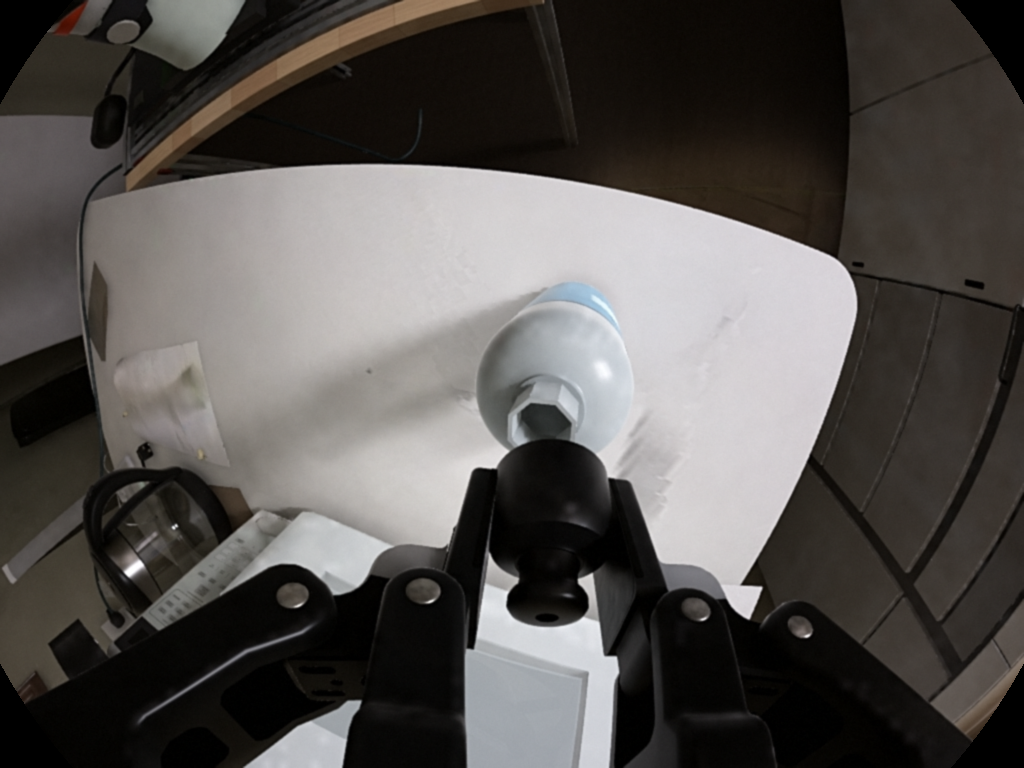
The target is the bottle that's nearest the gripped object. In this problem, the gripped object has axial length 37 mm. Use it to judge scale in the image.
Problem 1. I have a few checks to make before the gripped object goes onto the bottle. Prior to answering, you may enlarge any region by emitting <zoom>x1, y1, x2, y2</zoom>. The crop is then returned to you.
<zoom>420, 320, 760, 660</zoom>
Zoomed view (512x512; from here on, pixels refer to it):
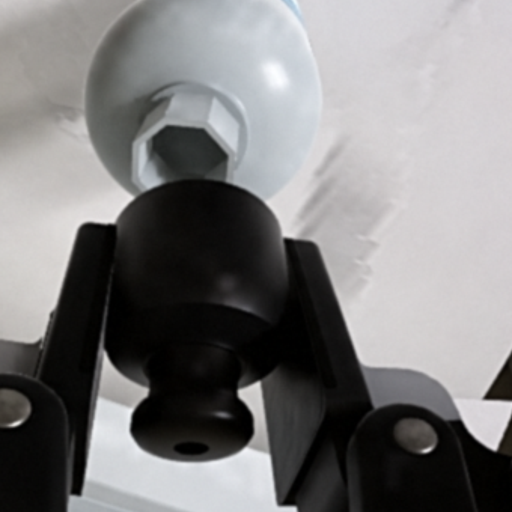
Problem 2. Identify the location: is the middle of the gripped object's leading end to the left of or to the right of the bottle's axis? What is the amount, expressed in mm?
5.7 mm right
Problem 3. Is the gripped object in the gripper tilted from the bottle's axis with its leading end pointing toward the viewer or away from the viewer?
Toward
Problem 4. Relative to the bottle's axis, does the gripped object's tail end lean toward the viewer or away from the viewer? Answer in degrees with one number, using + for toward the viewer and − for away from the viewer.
-13.1
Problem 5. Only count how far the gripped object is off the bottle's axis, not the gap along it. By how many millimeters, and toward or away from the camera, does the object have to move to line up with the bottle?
1.5 mm away from the camera.
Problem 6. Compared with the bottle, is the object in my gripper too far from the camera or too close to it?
It's too close to the camera.
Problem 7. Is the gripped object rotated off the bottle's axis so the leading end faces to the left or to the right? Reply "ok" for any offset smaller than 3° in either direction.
Left
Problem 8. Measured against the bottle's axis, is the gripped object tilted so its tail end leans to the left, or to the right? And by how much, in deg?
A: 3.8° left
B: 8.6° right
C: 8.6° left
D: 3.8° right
B
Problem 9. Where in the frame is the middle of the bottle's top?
x=182, y=167
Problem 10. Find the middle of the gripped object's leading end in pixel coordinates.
x=197, y=239
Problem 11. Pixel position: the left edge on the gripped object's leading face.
x=112, y=226
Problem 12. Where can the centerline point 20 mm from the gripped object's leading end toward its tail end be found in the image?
x=194, y=341
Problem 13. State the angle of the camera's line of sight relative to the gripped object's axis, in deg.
46.6
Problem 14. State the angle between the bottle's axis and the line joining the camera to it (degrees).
26.4
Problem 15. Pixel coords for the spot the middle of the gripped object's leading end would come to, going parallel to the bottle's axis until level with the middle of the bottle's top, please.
x=211, y=167
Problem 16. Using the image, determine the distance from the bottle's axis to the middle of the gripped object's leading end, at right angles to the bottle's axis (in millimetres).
5.9
